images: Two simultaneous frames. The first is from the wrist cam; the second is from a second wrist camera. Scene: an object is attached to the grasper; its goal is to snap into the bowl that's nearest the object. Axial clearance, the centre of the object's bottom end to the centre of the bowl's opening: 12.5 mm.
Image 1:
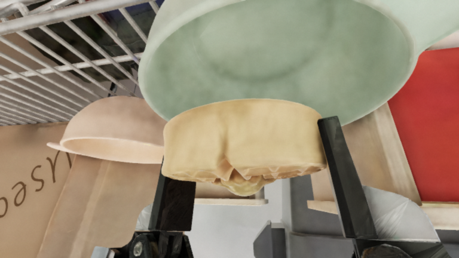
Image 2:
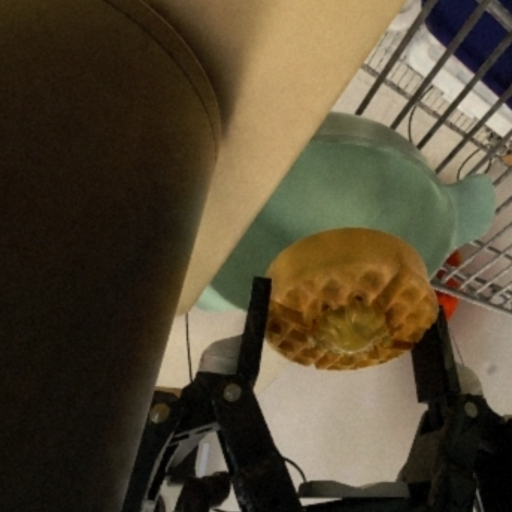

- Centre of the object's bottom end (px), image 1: [241, 130]
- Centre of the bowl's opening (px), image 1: [260, 108]
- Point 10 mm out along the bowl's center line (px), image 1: [261, 126]
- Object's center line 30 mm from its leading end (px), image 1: [245, 193]
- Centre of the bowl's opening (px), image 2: [326, 257]
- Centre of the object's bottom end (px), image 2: [345, 287]
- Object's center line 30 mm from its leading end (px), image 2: [353, 345]
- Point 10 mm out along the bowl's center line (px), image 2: [328, 273]
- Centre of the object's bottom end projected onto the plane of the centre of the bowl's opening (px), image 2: [342, 266]
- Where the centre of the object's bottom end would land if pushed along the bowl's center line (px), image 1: [240, 108]
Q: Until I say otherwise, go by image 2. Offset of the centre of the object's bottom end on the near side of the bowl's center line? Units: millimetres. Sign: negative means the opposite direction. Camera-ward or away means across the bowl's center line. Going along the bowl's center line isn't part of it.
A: -8.1
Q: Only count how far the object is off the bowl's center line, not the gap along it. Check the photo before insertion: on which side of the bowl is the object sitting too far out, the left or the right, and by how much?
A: The right, 6.7 mm
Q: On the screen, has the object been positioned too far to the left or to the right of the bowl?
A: It has been positioned too far to the right.
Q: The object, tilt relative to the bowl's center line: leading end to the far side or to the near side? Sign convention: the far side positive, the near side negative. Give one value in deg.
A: 4
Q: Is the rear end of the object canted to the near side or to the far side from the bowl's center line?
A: Near side
